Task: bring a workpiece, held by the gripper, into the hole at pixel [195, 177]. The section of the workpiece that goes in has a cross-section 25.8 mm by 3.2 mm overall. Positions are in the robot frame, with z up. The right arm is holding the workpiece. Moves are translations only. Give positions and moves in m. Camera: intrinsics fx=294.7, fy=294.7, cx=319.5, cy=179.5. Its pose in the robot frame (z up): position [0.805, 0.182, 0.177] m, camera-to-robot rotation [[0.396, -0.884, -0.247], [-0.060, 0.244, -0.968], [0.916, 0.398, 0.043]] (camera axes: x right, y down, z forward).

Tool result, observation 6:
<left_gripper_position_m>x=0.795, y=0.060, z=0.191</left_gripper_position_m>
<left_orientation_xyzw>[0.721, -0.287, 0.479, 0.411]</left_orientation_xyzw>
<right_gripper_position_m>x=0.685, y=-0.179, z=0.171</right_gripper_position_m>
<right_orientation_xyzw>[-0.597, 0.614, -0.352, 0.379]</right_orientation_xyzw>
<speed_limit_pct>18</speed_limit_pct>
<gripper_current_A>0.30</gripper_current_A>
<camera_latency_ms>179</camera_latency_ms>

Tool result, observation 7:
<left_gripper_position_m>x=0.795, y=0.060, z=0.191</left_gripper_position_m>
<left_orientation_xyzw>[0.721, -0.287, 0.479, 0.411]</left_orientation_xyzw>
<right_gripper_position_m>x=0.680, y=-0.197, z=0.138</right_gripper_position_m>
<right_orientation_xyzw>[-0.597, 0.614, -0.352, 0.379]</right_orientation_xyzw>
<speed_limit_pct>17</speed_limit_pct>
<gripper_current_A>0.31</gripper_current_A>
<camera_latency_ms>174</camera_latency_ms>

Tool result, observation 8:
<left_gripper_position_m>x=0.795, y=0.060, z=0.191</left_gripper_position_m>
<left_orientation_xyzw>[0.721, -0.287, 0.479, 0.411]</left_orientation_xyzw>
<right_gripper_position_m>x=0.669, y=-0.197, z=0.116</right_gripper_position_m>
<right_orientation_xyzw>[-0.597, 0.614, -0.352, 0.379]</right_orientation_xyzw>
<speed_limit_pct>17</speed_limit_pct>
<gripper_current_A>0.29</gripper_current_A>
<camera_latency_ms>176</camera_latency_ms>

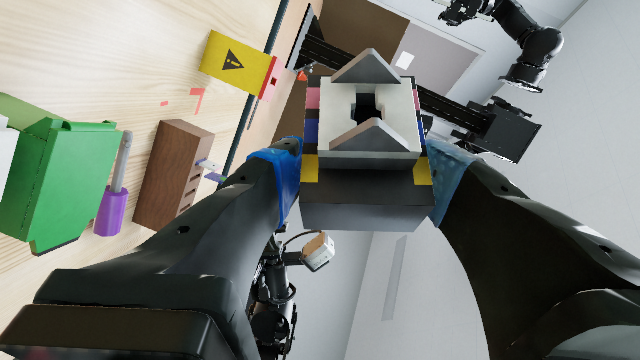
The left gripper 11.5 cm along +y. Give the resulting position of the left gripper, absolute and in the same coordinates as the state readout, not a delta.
x=0.795, y=0.175, z=0.191
